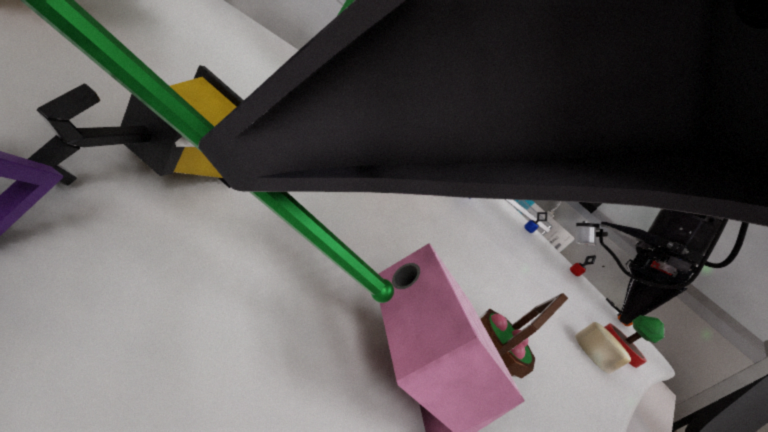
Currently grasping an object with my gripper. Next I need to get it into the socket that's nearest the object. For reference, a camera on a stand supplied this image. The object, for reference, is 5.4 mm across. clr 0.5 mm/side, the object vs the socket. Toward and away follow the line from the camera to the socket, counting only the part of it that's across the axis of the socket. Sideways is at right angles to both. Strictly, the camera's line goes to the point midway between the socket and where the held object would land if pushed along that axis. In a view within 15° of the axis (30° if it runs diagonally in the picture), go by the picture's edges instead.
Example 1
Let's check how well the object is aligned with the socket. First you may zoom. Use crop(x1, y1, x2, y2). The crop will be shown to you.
crop(240, 150, 440, 350)
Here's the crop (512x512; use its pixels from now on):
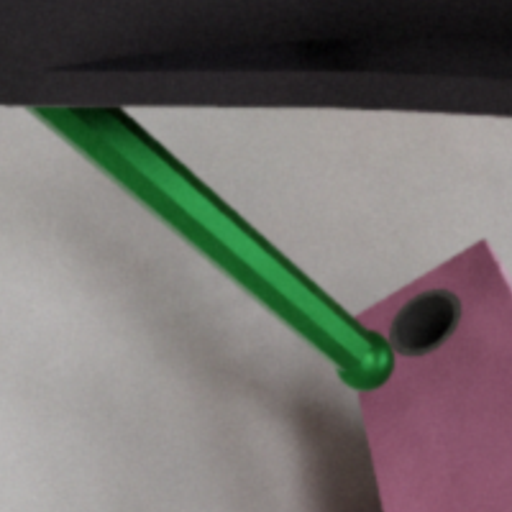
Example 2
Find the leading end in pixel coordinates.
[382, 376]
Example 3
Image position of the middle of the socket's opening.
[424, 321]
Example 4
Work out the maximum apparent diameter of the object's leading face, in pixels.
55
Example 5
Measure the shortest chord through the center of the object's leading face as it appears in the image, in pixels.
34
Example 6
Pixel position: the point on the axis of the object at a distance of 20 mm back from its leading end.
[230, 243]
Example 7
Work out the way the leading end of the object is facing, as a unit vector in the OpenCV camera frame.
[0.60, 0.64, 0.48]
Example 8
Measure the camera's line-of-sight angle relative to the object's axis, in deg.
51
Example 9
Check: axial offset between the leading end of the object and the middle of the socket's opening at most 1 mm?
No
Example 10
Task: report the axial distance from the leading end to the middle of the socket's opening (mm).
3.0
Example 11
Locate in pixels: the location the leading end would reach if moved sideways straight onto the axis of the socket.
[409, 303]
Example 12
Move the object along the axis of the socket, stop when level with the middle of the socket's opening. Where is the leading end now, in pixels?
[398, 394]
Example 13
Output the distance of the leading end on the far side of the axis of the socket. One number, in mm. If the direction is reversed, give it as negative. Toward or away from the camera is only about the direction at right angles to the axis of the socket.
-5.0
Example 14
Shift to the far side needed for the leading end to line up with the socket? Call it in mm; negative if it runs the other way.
5.0
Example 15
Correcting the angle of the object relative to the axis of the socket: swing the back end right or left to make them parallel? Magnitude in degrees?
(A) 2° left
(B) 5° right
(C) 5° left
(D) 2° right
B
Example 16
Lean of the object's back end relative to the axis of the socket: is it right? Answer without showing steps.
No
